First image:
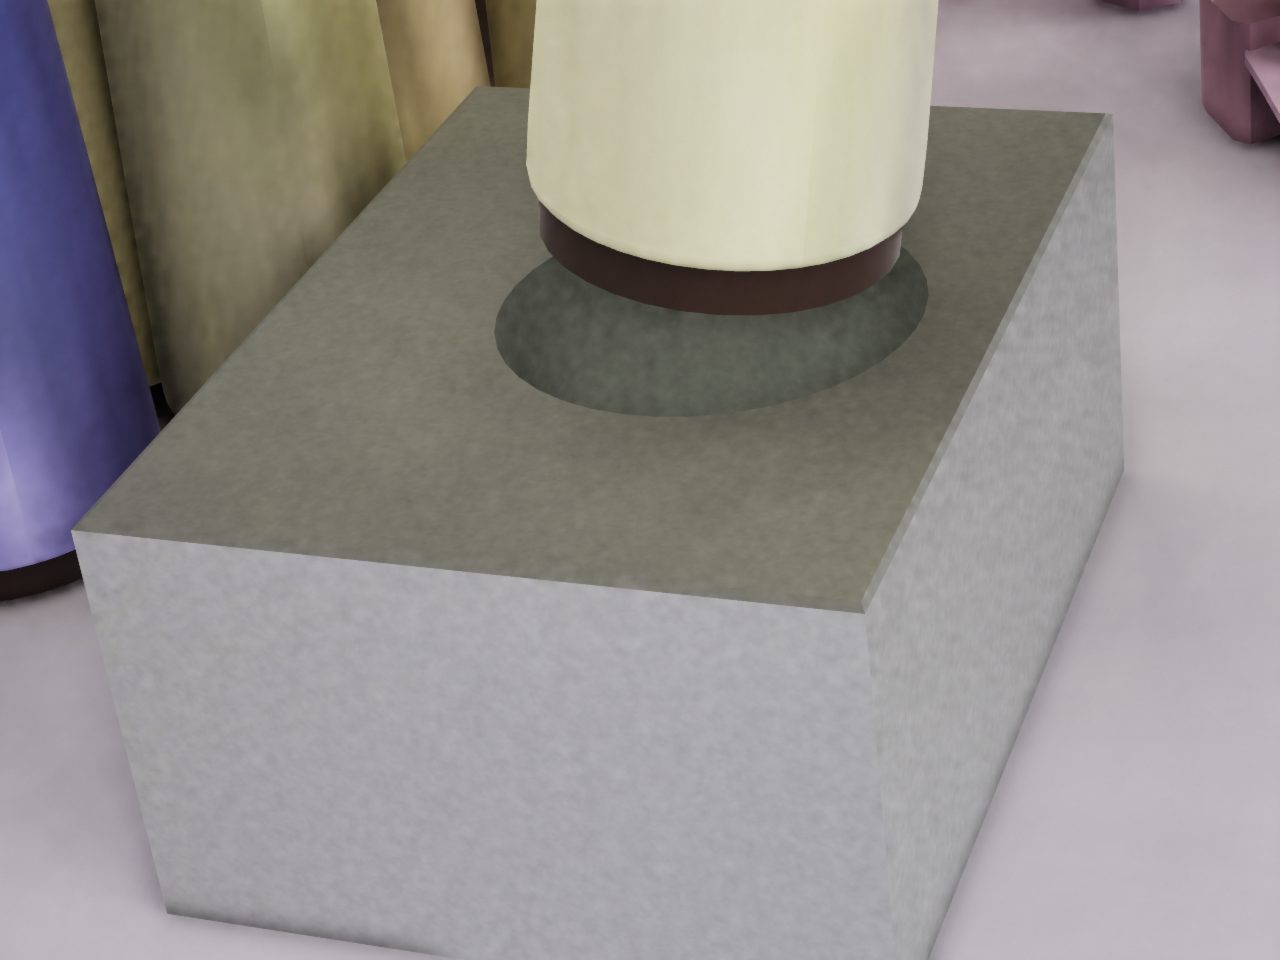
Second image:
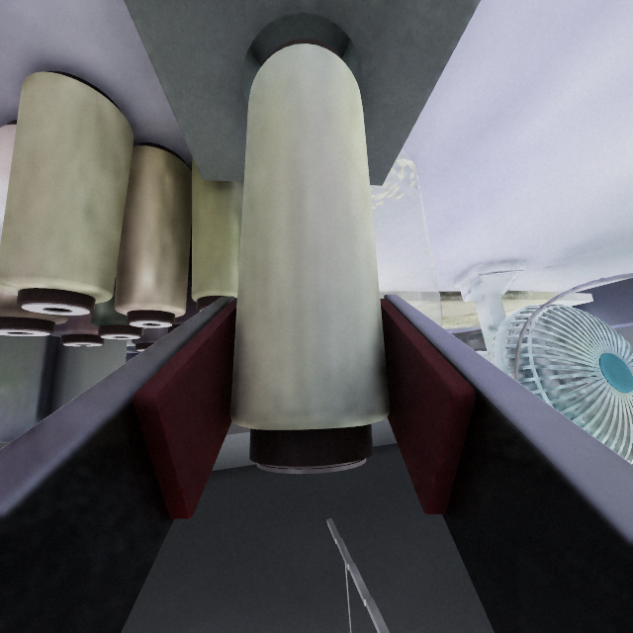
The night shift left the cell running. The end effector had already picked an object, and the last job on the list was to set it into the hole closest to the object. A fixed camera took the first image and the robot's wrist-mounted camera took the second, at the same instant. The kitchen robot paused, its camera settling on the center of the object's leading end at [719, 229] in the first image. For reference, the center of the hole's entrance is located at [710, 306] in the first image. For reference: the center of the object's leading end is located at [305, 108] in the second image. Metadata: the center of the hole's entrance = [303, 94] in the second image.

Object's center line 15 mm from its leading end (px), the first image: [728, 101]
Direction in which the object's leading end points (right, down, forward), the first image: [-0.05, 0.85, 0.52]
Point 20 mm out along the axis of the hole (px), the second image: [306, 135]
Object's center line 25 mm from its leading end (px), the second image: [307, 153]
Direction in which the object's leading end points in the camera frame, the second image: [-0.03, -0.94, 0.35]
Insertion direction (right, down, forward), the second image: [-0.07, -0.98, 0.19]
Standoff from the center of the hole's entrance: 9.6 mm
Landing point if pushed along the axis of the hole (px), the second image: [304, 88]
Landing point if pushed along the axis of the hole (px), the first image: [728, 308]

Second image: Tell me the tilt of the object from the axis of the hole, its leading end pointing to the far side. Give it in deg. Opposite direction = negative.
9

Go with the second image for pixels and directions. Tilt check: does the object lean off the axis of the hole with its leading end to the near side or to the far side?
Far side

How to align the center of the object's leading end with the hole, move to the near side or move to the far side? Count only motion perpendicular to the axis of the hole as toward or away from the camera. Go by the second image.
Far side

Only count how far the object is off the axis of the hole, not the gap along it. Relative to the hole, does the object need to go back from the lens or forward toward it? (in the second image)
Back from the lens, 2.1 mm.

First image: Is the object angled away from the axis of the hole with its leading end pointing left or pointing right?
Left

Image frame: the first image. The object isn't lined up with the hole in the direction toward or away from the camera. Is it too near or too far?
Too near
